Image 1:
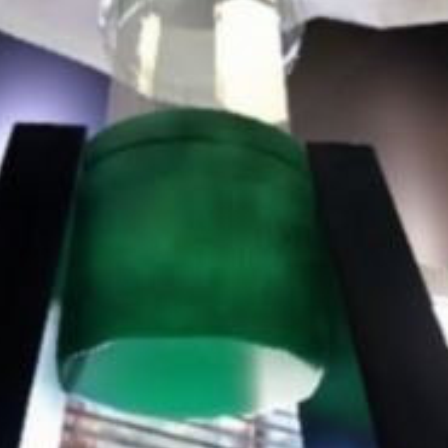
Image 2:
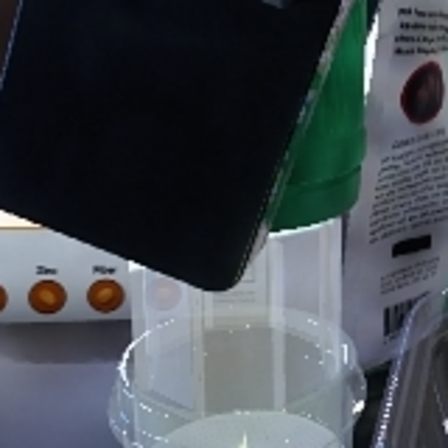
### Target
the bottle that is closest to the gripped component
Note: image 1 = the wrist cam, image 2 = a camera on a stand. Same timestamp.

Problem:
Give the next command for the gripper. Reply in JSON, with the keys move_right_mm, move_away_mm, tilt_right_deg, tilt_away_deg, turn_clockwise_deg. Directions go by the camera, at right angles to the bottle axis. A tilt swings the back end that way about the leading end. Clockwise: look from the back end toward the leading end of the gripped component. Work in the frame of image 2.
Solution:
{"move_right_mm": 0.6, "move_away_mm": -0.8, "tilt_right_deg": -1, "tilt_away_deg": 0, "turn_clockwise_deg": 0}
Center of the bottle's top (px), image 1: (200, 162)
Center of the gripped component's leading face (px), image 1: (193, 176)
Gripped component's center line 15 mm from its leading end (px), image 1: (190, 317)
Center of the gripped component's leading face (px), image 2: (230, 193)
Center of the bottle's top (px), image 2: (237, 208)
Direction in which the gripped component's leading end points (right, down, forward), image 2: [-0.05, 0.97, 0.25]
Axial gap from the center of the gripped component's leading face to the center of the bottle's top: 1.3 mm
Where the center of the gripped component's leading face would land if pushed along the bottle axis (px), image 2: (231, 206)
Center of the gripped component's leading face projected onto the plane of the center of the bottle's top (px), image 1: (193, 165)
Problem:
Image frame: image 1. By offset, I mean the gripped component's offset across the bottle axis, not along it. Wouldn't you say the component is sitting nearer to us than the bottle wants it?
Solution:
No
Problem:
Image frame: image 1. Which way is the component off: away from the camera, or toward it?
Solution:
away
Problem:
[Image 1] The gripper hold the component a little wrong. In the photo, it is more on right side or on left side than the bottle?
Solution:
Left side
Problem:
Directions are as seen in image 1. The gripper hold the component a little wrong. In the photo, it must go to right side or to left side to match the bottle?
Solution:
Right side
